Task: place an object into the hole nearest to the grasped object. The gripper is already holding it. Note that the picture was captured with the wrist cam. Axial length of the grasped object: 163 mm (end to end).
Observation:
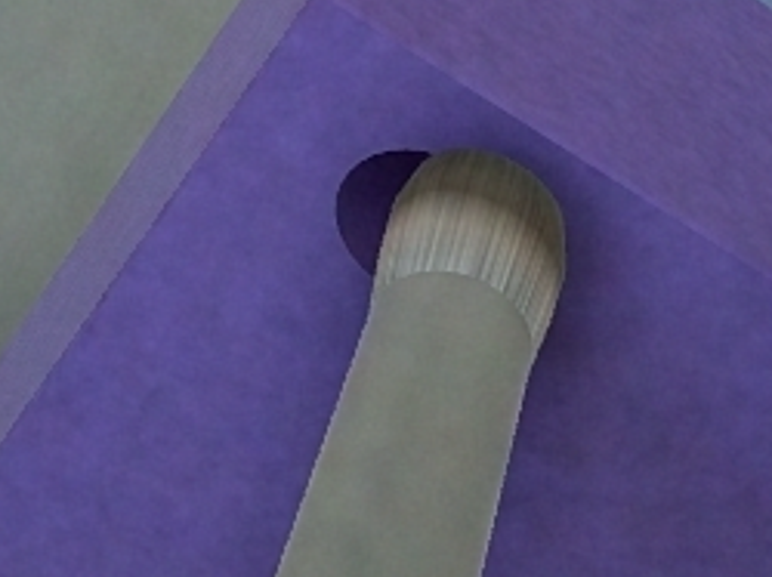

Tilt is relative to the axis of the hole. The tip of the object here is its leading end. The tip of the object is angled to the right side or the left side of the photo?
It is angled to the right side.
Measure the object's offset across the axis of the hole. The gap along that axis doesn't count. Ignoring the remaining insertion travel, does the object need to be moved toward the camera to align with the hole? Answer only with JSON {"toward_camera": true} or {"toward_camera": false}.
{"toward_camera": false}
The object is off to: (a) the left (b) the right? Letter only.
b
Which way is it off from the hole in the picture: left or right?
Right
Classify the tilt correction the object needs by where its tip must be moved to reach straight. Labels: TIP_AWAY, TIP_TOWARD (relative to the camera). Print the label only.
TIP_AWAY
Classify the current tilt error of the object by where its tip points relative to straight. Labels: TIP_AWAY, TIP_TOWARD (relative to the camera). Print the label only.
TIP_TOWARD
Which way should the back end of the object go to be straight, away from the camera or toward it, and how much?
Toward the camera, 8 degrees.
